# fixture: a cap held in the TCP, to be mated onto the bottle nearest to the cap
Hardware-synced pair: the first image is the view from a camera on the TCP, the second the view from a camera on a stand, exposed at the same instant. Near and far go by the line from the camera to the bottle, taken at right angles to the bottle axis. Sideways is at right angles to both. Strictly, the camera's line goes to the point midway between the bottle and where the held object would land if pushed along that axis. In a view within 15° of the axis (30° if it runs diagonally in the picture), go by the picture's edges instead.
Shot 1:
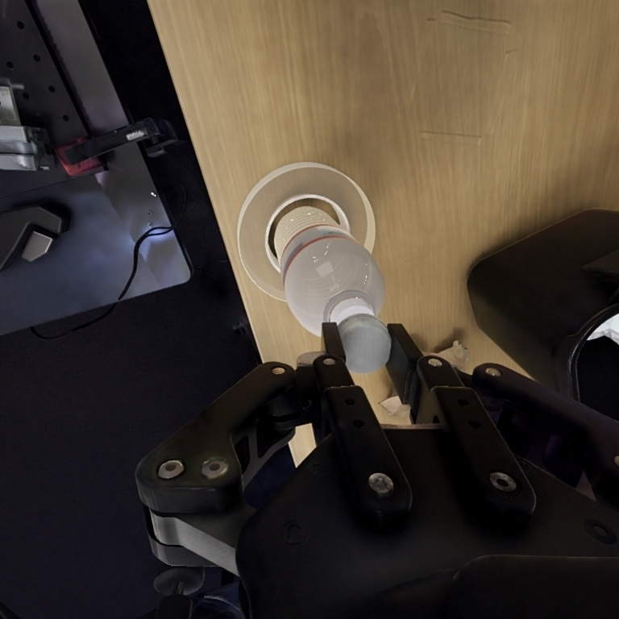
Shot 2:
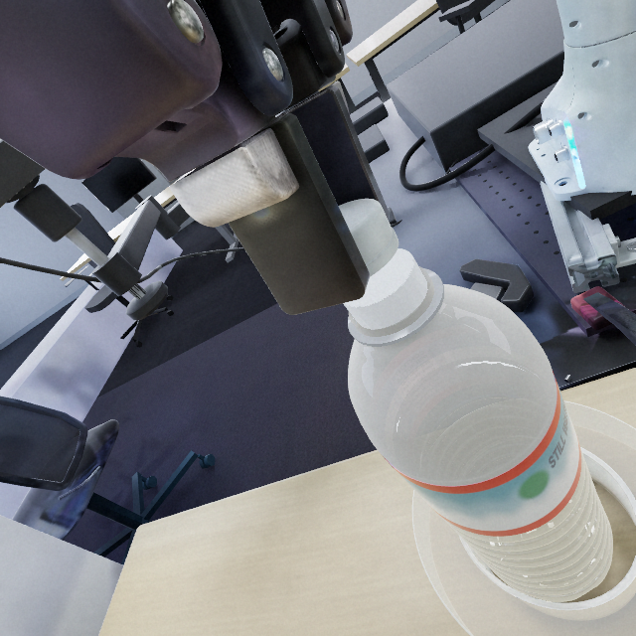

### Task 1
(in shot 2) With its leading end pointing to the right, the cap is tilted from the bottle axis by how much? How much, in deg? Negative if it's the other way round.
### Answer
-7
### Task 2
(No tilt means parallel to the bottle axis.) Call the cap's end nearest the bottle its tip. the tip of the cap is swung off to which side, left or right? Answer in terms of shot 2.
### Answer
left
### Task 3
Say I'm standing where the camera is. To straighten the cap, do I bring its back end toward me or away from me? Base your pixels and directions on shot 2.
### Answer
Toward
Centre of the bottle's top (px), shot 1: (355, 325)
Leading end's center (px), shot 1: (360, 339)
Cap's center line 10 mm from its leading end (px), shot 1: (363, 348)
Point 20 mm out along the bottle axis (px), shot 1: (366, 345)
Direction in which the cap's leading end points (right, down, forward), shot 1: [-0.02, -0.37, 0.93]
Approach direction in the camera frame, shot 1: [-0.14, -0.42, 0.89]
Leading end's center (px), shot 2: (347, 263)
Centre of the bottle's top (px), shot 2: (374, 276)
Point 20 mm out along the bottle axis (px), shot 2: (336, 216)
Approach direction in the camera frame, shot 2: [0.54, 0.66, 0.53]
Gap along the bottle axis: 0.75 cm
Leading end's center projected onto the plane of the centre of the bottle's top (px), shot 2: (361, 283)
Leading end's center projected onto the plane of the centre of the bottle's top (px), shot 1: (356, 331)
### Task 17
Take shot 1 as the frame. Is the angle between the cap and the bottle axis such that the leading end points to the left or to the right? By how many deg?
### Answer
Right, 5°
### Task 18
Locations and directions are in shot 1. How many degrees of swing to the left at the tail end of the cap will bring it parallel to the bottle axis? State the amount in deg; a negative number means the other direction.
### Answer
-5
